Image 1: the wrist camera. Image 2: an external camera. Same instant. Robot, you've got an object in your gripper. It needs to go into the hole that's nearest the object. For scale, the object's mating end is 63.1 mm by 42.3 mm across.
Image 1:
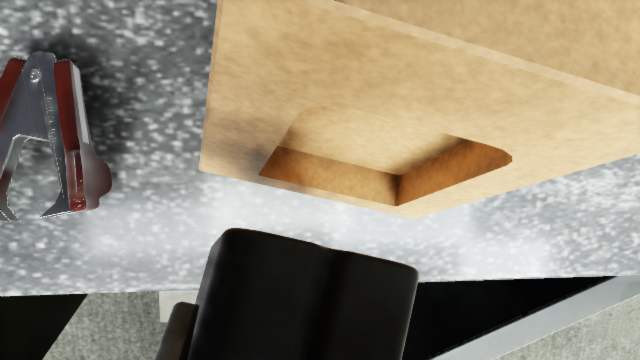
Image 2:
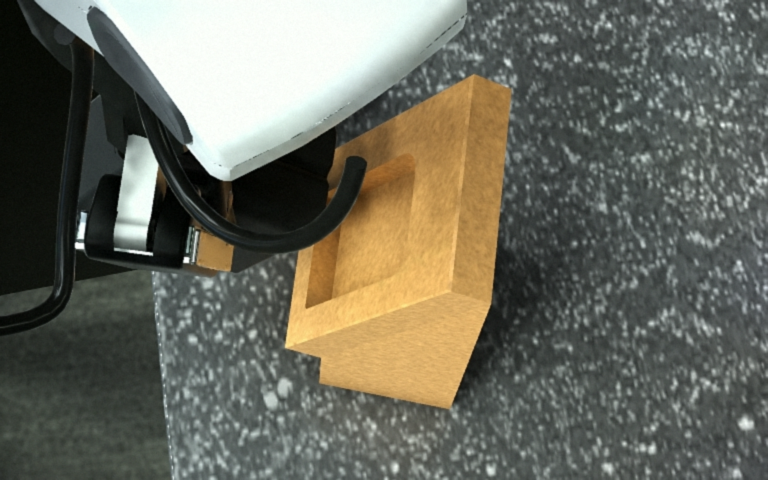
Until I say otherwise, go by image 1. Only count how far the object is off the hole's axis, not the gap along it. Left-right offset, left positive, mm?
12.2 mm
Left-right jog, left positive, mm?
-12.2 mm
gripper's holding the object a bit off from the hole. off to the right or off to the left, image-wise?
to the left
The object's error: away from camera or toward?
Away from the camera.
